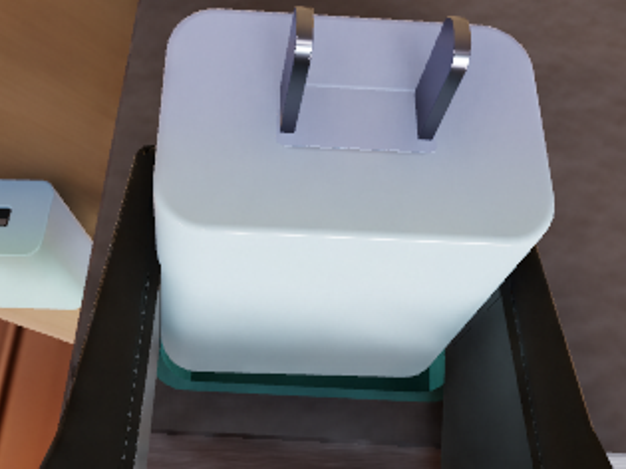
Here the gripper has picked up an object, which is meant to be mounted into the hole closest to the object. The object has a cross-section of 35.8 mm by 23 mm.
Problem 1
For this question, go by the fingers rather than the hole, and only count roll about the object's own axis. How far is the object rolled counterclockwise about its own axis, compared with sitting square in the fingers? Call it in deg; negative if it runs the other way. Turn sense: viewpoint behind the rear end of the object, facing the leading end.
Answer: -1
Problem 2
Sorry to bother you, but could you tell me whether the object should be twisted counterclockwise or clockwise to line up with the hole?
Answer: Clockwise
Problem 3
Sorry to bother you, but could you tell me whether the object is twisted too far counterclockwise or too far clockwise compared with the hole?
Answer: Counterclockwise
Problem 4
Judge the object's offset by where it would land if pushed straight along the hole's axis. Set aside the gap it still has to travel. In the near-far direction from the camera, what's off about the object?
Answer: It's too near the camera.
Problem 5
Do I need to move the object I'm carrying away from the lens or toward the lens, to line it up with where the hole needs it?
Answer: I need to move it away from the lens.
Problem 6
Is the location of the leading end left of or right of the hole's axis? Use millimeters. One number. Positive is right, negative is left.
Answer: -1.3
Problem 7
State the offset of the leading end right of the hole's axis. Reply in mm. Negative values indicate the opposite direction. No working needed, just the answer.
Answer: -1.3
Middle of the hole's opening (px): (310, 281)
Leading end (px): (300, 284)
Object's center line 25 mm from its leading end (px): (324, 212)
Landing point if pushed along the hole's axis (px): (301, 308)
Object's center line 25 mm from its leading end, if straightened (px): (298, 210)
